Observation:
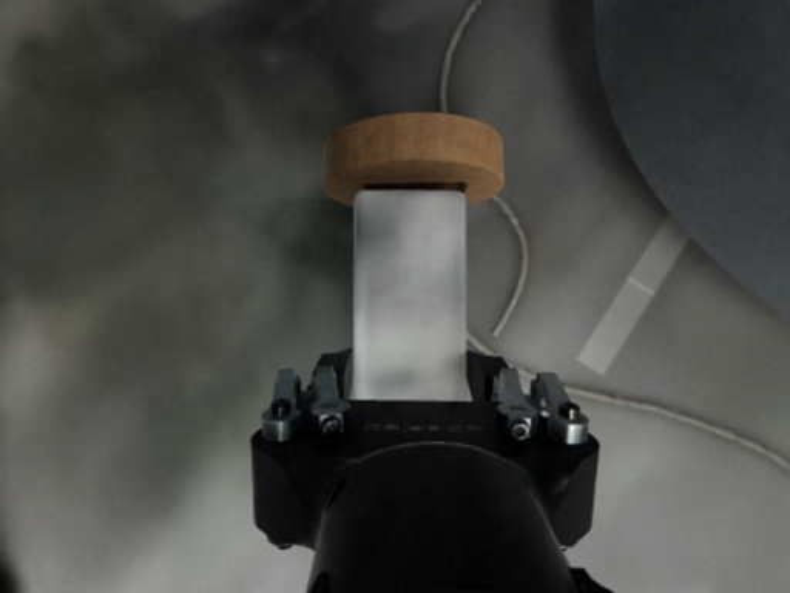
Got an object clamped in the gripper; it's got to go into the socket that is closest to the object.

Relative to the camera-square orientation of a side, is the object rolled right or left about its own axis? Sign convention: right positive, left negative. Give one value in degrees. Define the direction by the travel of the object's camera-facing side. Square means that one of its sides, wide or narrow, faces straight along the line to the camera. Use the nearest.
2
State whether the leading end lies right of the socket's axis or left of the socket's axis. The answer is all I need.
left
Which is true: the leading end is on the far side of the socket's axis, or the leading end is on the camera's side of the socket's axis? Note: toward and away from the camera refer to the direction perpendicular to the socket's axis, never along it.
camera's side
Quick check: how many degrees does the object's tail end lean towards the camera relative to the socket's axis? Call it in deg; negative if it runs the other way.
-1
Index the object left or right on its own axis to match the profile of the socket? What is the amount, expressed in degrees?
left, 1°
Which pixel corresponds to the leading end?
(409, 195)
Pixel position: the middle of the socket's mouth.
(413, 191)
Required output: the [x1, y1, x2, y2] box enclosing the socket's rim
[358, 181, 470, 200]
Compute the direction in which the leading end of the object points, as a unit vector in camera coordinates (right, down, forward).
[0.01, -1.00, 0.03]
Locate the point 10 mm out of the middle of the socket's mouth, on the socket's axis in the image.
(413, 209)
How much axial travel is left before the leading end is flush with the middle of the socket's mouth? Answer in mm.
7 mm
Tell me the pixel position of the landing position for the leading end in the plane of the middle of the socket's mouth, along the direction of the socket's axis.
(409, 181)
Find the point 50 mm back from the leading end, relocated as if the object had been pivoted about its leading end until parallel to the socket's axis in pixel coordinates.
(411, 291)
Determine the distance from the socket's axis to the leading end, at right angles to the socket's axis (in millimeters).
18 mm
